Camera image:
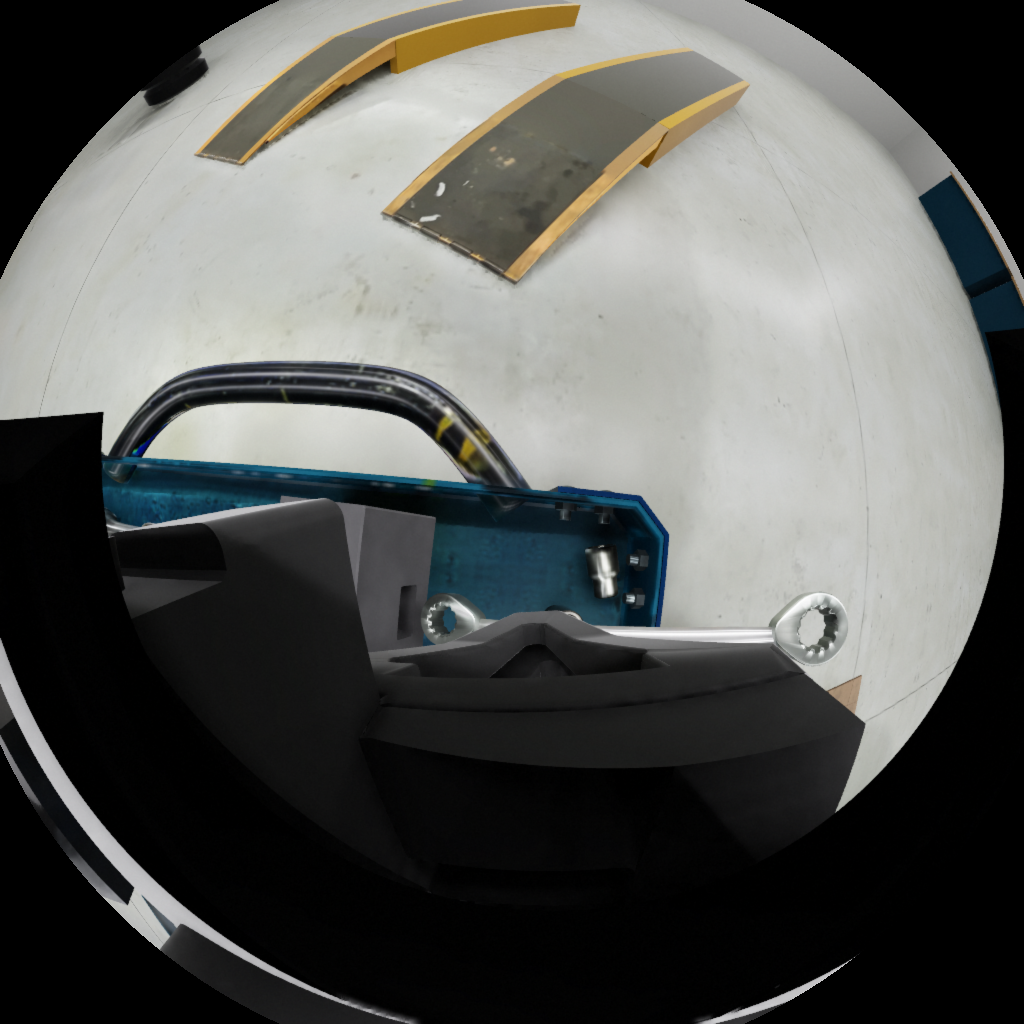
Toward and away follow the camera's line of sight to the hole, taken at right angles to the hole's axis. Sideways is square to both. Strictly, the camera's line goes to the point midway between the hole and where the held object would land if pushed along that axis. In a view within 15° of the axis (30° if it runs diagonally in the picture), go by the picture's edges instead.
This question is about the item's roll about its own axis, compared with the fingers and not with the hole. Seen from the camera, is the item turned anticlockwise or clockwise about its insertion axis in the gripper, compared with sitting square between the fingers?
Clockwise
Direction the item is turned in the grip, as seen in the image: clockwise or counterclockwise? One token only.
clockwise
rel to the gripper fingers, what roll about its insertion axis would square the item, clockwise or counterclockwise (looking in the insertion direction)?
counterclockwise
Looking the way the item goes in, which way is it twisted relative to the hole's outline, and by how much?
Clockwise, 7°
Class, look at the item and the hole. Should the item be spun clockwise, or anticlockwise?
anticlockwise
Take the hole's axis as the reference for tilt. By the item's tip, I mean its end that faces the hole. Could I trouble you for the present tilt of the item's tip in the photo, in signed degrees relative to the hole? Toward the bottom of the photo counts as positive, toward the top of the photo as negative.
+6°
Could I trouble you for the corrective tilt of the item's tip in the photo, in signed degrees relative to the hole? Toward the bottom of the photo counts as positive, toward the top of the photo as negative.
-6°
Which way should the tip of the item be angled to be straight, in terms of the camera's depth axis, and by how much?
Toward the camera, 6°
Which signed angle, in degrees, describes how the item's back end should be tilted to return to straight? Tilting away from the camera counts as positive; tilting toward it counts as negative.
+6°
